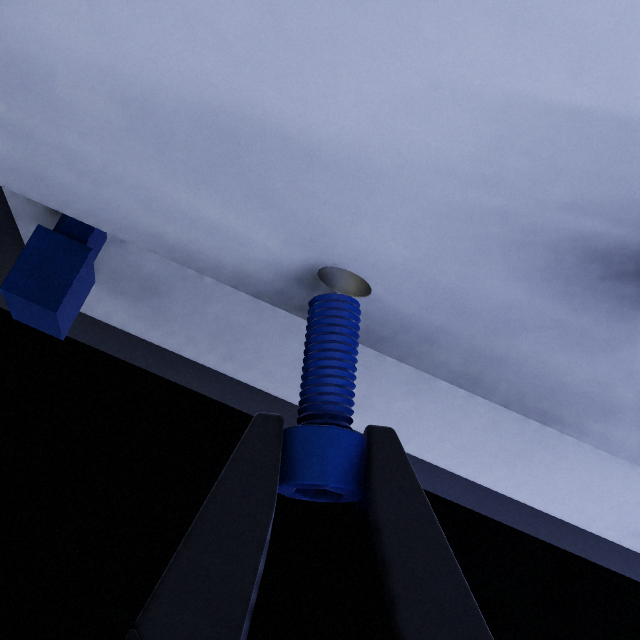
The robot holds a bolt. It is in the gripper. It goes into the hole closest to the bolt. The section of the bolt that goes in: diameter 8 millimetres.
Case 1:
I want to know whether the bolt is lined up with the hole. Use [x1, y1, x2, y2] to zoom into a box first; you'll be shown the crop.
[120, 230, 460, 570]
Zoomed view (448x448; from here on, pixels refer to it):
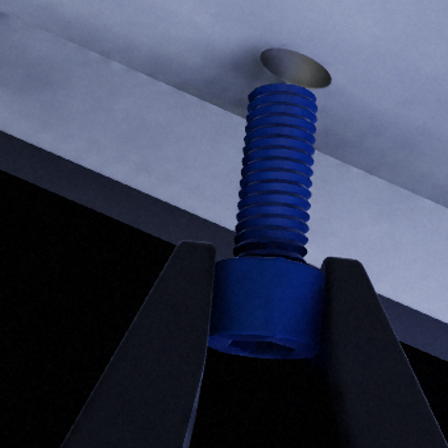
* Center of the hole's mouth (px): (295, 69)
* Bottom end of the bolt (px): (283, 98)
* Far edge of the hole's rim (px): (289, 83)
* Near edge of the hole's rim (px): (301, 54)
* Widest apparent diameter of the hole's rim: 73 px
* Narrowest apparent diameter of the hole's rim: 31 px
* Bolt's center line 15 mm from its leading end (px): (272, 223)
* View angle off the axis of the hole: 65.3°
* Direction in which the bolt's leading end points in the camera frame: [0.09, -0.91, 0.39]
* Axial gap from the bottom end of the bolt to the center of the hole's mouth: 6.0 mm
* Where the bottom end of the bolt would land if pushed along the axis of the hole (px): (301, 54)
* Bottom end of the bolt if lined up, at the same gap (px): (277, 112)
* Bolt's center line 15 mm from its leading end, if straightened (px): (236, 215)
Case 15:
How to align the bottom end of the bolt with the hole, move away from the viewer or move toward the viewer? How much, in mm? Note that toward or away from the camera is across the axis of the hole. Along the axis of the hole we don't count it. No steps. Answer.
Away, 4.6 mm
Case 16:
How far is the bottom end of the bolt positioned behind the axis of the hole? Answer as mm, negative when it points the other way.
-4.6
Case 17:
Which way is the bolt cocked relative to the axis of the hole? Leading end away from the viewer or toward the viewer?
Away
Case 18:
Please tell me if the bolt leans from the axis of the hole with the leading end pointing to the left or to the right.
Left
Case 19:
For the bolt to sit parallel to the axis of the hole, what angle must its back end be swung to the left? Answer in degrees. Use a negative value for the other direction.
15.5
